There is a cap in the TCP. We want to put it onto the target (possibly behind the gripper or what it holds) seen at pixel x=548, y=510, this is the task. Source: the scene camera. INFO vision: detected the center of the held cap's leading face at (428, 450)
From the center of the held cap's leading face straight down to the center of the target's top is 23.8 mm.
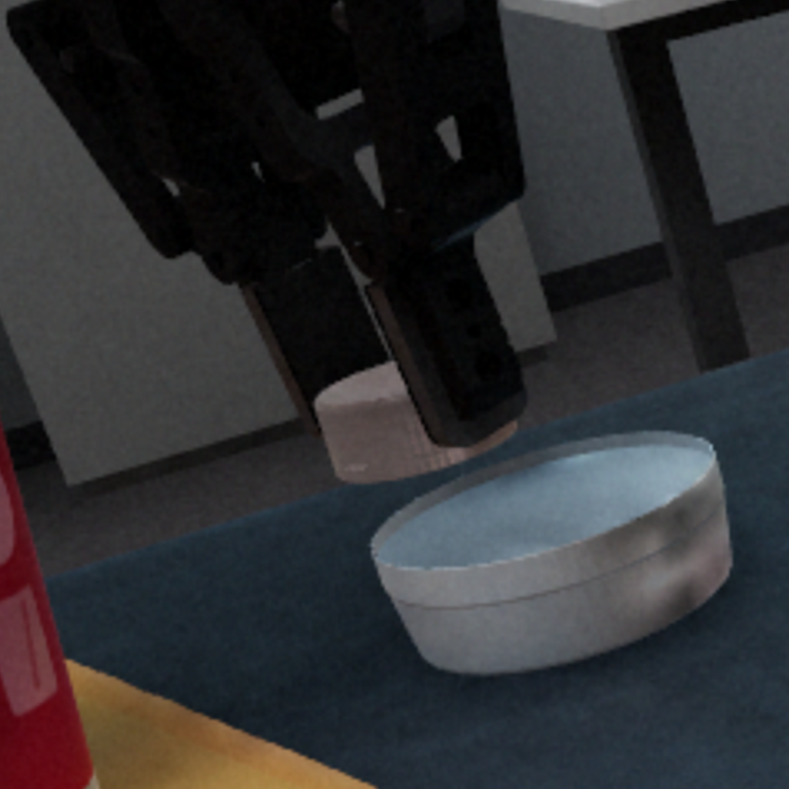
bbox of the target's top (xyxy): [378, 446, 716, 583]
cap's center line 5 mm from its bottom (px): (421, 428)
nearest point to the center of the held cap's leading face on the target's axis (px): (517, 411)
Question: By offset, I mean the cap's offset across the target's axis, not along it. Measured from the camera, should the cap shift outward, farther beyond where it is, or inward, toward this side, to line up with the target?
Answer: Outward
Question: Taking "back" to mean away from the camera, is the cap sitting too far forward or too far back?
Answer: too far forward
